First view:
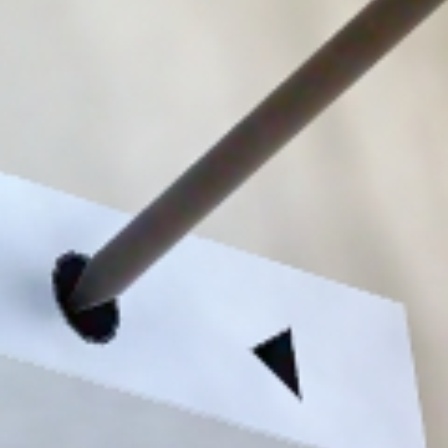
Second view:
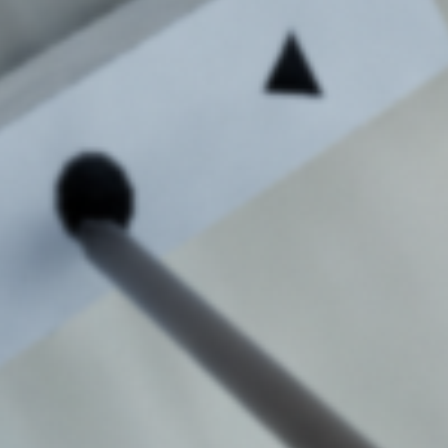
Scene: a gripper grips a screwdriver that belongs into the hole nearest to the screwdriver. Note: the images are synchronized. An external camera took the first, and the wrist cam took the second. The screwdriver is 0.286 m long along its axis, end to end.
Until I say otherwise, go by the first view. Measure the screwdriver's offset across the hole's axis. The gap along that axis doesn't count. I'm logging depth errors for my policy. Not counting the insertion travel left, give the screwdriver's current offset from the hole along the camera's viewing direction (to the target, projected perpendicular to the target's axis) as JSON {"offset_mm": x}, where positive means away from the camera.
{"offset_mm": -3.4}
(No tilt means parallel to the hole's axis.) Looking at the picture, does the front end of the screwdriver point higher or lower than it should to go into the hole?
lower
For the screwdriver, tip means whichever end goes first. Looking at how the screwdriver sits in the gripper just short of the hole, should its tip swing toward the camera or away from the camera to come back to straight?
Its tip should swing 25° toward the camera.
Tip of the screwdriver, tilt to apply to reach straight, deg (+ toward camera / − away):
25°
